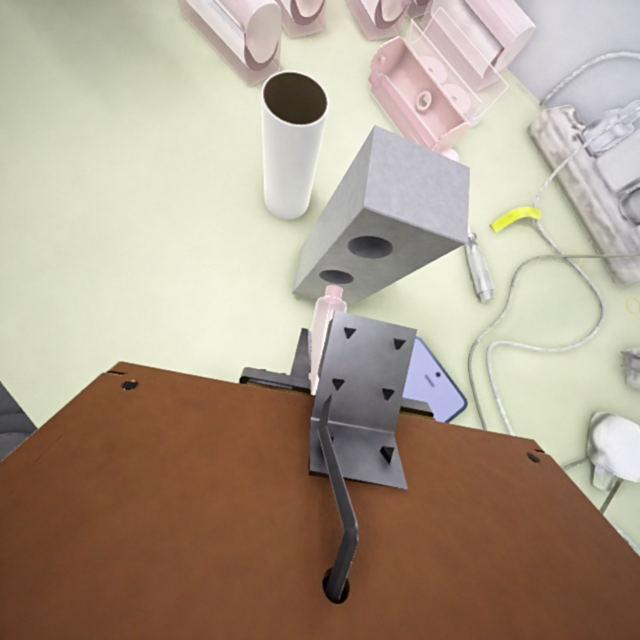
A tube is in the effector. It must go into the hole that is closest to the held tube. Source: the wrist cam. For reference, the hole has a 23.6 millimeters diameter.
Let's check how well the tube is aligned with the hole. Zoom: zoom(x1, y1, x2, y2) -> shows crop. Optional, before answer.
zoom(270, 250, 390, 370)
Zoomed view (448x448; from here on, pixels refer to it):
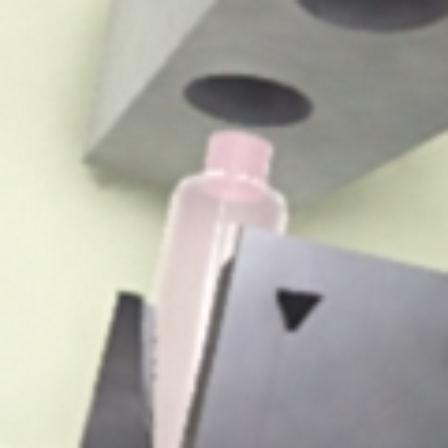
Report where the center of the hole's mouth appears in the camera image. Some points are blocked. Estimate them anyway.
[248, 102]
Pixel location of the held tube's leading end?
[241, 142]
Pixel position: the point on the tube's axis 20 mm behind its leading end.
[221, 251]
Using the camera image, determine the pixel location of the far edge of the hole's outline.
[244, 125]
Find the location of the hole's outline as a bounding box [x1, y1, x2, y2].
[183, 73, 313, 127]
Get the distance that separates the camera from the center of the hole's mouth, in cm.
19.7 cm
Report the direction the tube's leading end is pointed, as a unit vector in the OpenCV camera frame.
[0.19, -0.96, 0.21]
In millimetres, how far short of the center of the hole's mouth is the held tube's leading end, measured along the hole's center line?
8.9 mm
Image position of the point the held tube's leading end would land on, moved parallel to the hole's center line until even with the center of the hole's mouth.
[248, 95]
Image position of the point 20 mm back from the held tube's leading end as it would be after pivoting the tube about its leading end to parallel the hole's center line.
[225, 251]
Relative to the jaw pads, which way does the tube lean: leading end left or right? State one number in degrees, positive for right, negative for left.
0
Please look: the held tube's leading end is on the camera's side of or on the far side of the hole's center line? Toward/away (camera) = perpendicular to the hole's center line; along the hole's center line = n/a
Camera's side
